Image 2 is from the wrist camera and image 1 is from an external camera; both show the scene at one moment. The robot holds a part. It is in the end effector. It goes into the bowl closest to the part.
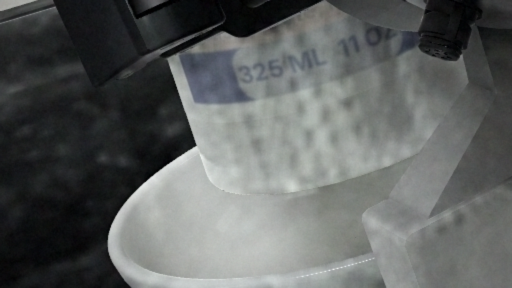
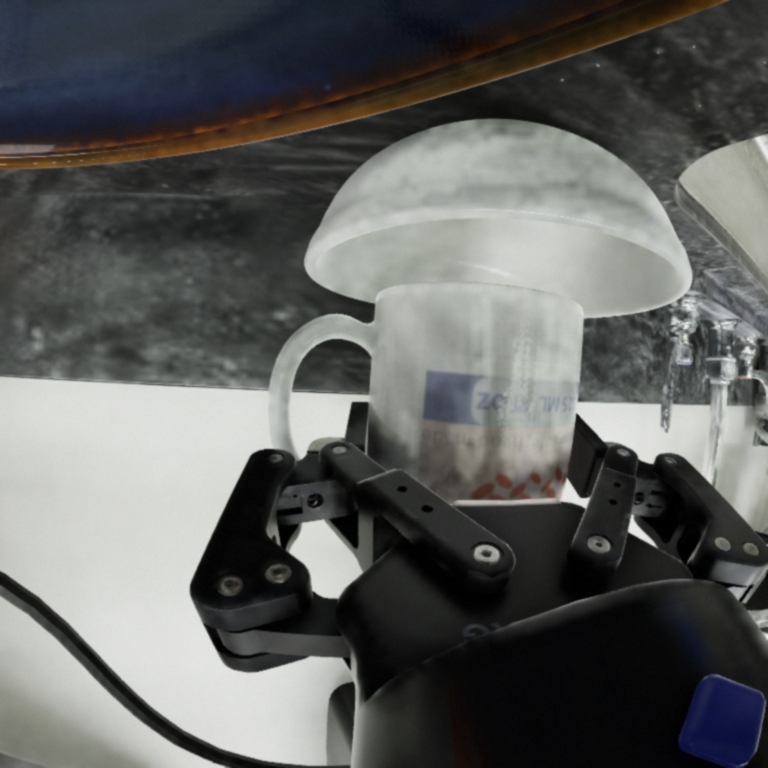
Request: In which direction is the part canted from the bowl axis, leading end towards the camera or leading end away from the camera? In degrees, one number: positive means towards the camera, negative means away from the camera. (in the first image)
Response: +2.4
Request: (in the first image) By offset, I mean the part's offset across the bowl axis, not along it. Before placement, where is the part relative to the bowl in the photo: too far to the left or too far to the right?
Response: It's too far to the right.
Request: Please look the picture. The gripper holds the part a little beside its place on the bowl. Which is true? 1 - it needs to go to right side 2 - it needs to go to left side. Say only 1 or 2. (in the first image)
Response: 2
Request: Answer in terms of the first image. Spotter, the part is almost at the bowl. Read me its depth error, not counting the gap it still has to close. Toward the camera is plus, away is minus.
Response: -10.3 mm
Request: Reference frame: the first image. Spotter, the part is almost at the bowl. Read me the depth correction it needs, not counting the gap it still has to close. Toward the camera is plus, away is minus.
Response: +10.3 mm
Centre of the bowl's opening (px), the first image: (349, 161)
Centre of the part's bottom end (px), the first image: (347, 135)
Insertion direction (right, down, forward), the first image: [0.30, 0.90, 0.32]
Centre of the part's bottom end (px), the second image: (479, 302)
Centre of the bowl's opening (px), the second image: (498, 289)
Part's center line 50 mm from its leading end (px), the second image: (470, 428)
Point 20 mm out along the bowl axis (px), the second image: (496, 342)
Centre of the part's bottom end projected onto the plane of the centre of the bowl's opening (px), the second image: (480, 292)
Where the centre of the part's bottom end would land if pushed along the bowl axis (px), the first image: (351, 148)
